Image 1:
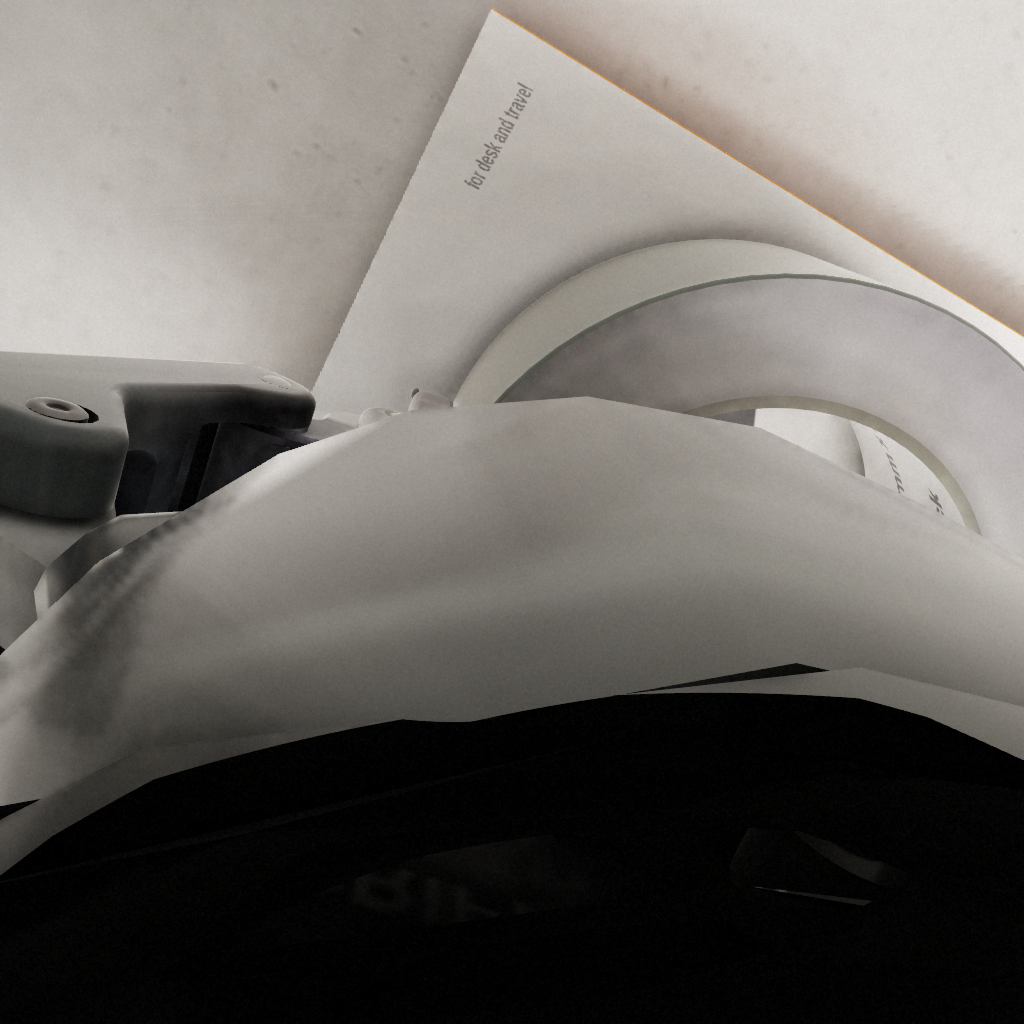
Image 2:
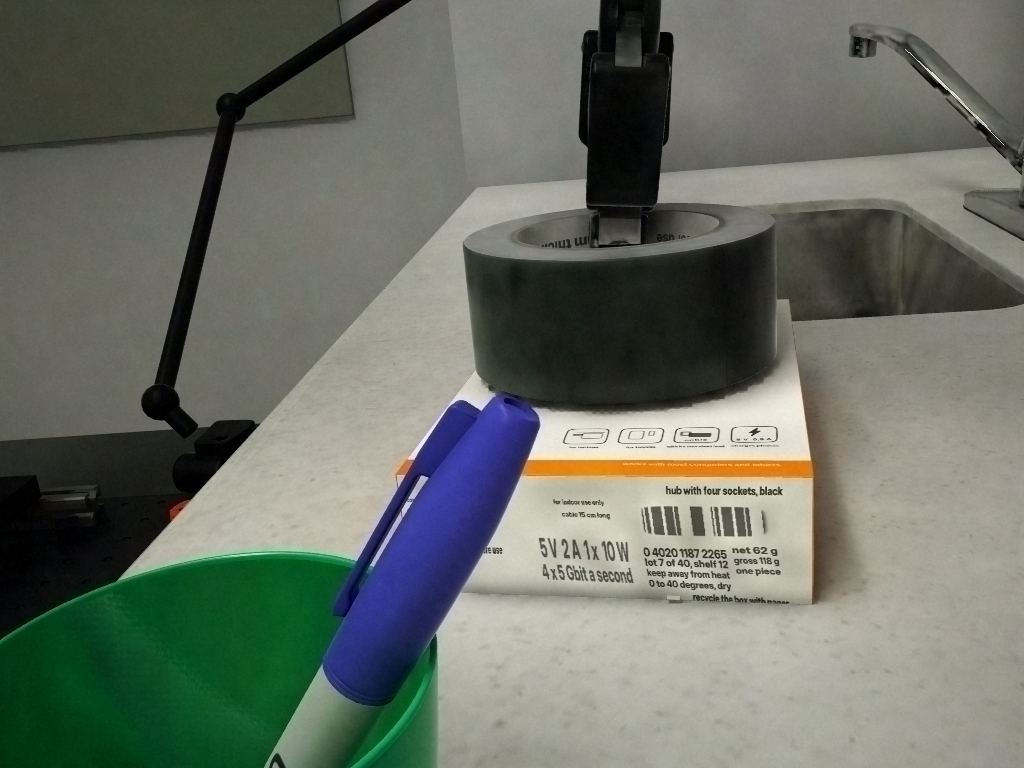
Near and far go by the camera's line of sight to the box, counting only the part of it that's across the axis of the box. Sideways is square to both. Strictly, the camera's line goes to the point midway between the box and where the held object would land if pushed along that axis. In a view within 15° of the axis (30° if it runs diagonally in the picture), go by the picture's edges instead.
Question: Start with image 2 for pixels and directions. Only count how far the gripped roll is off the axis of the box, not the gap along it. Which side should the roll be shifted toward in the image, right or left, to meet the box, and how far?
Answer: Right, 2.0 mm
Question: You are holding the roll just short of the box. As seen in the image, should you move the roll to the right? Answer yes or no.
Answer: Yes
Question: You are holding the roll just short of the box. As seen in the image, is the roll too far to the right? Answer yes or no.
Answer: No
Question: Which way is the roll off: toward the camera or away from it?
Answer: Away from the camera, 10.8 mm.
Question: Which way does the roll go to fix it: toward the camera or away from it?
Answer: Toward the camera, 10.8 mm.
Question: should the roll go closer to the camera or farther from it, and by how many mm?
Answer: closer to the camera, 10.8 mm
